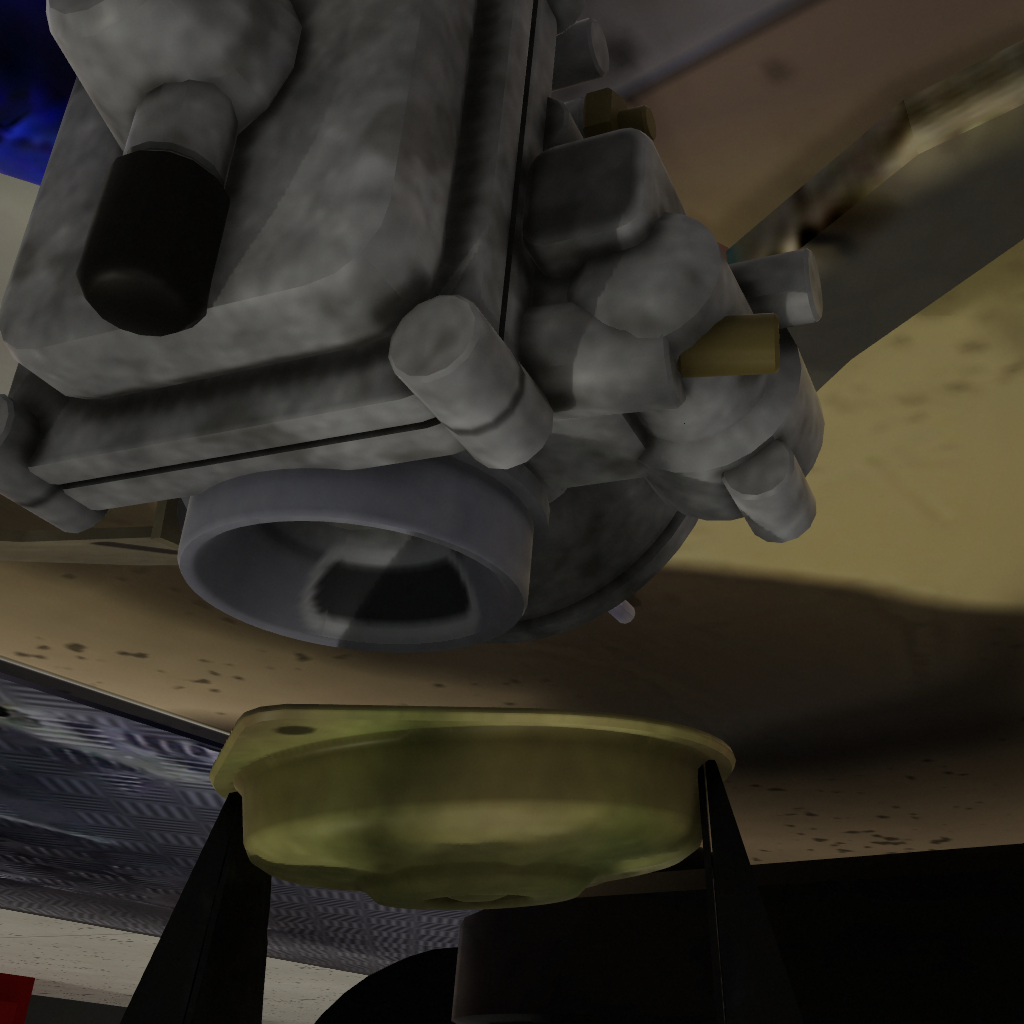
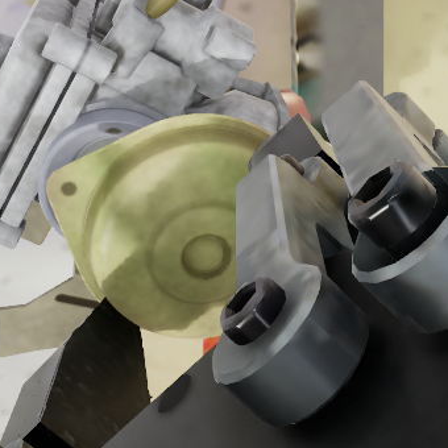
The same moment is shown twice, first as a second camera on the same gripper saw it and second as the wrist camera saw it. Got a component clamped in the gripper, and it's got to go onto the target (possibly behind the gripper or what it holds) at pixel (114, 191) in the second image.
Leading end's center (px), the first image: [474, 774]
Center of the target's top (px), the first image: [353, 593]
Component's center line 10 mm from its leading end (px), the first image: [477, 876]
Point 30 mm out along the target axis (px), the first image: [305, 912]
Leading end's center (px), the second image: [196, 230]
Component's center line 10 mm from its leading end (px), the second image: [204, 252]
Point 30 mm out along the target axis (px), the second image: [107, 260]
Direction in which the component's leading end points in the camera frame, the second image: [-0.18, -0.41, 0.89]
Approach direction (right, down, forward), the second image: [-0.06, -0.45, 0.89]
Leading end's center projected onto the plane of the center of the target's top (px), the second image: [193, 201]
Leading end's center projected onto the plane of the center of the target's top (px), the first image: [486, 647]
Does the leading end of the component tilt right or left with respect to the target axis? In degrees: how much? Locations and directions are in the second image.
Left, 7°
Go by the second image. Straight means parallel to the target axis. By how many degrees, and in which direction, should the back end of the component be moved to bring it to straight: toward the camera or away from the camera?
2°, away from the camera
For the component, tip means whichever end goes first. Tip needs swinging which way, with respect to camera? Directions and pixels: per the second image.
Toward the camera.
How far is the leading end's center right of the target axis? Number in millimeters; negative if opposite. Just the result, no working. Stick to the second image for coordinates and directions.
+17.9
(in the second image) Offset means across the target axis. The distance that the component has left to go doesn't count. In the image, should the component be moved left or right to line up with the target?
Left
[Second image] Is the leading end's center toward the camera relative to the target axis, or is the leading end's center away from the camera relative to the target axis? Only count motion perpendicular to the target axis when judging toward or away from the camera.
Away
